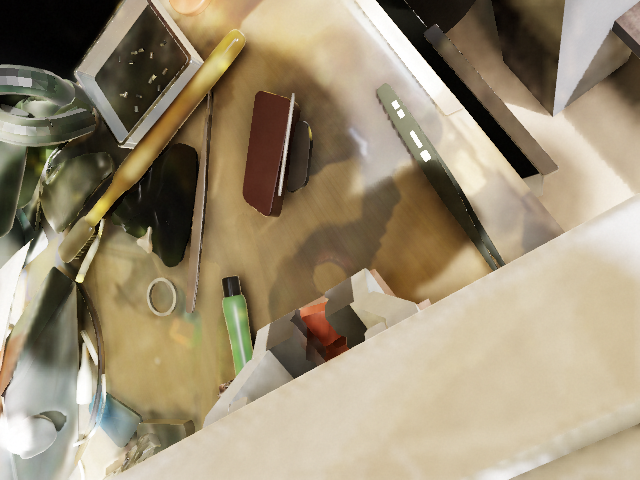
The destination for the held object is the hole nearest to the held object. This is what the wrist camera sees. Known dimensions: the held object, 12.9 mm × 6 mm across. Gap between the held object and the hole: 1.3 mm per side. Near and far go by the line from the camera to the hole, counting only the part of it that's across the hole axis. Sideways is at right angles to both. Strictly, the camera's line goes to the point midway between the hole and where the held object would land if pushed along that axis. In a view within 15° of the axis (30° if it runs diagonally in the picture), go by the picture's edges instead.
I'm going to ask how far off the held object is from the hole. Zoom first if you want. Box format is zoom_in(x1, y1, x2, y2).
zoom_in(280, 270, 380, 370)
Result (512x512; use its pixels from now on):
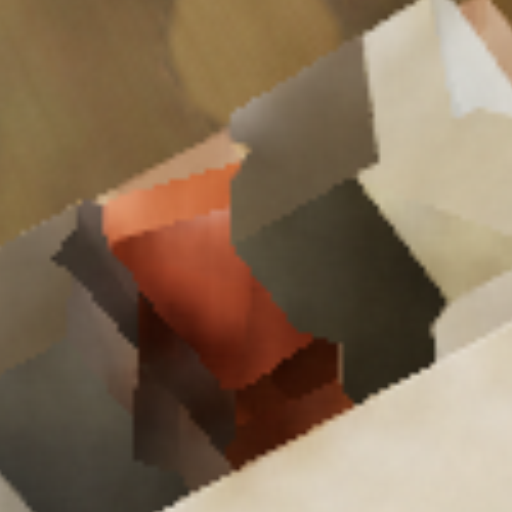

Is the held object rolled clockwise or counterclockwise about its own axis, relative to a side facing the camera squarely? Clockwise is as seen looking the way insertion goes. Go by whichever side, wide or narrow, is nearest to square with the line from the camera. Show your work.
Across its leading end, its midline runs from [224, 382] to [382, 274]
Square to the camera, that would run from [230, 396] to [374, 261]
So it's rolled about 16° clockwise
Final answer: Clockwise

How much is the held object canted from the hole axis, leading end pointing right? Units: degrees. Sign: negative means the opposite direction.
1

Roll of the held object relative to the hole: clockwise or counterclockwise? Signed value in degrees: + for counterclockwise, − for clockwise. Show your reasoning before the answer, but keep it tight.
Across its leading end, its midline runs from [224, 382] to [382, 274]
Matched to the hole, that would run from [224, 366] to [383, 289]
So it's rolled about 15° counterclockwise
Final answer: 15

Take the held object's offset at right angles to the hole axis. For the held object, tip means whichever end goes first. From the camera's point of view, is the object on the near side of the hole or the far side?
The near side.

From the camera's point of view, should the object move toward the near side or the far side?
Toward the far side.

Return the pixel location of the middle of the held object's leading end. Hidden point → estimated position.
[302, 328]

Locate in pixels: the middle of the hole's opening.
[305, 351]

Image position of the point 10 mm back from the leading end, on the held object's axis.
[207, 223]

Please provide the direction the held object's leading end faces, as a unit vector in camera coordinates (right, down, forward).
[0.60, 0.72, 0.35]

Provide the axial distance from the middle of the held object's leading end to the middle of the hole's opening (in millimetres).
3.2

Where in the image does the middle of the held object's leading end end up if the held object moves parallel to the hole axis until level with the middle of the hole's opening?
[332, 362]

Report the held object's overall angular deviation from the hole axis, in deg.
2
